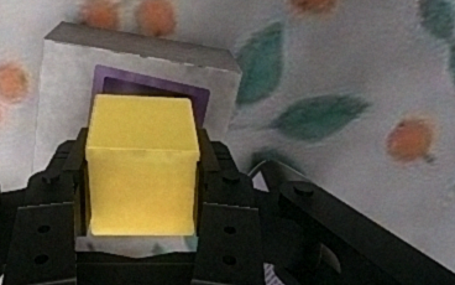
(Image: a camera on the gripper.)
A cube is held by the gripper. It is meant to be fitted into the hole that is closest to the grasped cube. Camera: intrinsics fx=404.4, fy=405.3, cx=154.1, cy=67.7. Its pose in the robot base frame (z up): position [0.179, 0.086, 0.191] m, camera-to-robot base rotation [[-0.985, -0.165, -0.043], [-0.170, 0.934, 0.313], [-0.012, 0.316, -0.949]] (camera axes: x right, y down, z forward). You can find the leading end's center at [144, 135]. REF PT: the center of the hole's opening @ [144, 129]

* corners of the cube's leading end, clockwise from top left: [95, 93], [190, 92], [188, 173], [101, 174]
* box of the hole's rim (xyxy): [91, 76, 200, 178]
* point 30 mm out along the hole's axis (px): [141, 168]
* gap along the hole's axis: 12.6 mm
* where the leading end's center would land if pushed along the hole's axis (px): [145, 121]
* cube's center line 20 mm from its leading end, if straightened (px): [141, 162]
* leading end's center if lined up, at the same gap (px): [143, 144]
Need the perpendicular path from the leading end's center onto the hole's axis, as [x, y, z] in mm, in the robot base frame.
[-0.3, 3.8, 0.0]
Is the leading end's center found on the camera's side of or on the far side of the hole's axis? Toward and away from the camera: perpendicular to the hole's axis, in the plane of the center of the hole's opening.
camera's side
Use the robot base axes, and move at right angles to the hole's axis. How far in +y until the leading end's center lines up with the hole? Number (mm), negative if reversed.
+3.8
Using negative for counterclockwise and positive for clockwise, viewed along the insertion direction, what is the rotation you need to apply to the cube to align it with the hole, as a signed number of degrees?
+10.1°
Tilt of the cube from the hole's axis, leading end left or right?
left
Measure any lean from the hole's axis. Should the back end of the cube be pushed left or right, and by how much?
Left, 1.5°
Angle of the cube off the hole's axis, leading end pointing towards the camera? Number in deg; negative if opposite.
+6.0
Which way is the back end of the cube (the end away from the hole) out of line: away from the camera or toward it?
Away from the camera
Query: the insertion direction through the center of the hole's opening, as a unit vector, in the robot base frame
[0.00, 0.00, -1.00]
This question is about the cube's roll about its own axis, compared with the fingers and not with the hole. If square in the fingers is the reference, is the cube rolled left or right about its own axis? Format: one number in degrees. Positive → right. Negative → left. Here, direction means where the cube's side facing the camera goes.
-1.0
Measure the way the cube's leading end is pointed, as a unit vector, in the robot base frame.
[0.04, -0.10, -0.99]
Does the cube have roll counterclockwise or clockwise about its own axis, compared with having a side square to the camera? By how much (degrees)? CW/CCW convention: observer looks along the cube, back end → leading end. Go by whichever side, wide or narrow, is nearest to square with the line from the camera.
2.4° counterclockwise
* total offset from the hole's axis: 3.8 mm
